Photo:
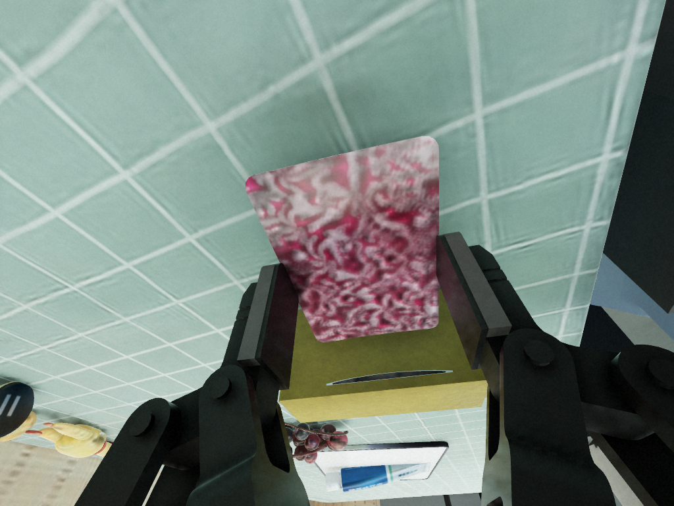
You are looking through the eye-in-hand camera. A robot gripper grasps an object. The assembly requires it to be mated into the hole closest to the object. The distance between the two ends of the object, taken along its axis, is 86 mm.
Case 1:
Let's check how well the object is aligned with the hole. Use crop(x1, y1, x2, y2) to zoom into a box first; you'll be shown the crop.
crop(250, 50, 640, 440)
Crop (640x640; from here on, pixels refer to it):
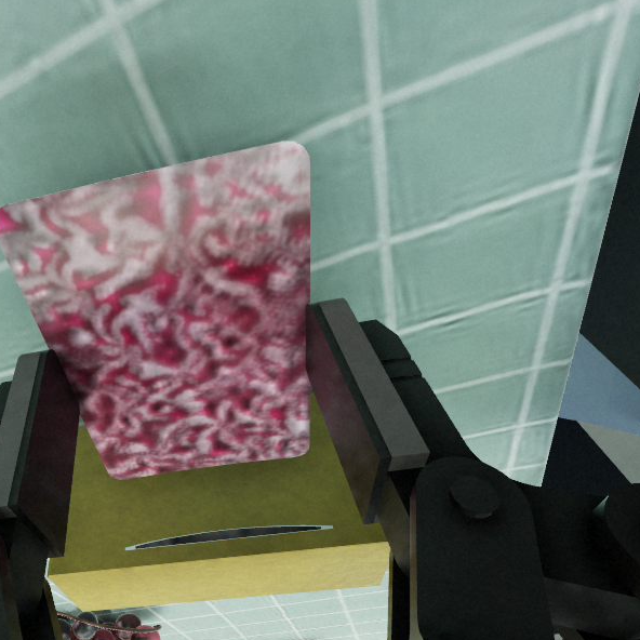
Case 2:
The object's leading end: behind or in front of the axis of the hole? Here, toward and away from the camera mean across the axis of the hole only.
Behind
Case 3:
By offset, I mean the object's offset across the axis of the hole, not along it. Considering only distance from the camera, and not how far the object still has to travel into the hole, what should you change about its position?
Move it closer to the camera
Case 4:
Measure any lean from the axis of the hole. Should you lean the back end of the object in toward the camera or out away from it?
toward
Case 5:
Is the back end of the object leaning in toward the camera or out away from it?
away
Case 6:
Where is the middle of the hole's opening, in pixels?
[225, 534]
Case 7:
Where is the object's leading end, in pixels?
[207, 467]
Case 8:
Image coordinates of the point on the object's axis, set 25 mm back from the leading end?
[194, 410]
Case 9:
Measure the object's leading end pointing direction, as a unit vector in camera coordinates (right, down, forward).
[0.22, 0.76, 0.61]
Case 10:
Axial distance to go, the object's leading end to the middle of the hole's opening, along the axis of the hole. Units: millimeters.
28.5 mm
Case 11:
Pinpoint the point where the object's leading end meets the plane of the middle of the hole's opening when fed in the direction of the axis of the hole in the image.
[218, 512]
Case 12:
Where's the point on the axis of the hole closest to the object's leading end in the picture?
[215, 491]
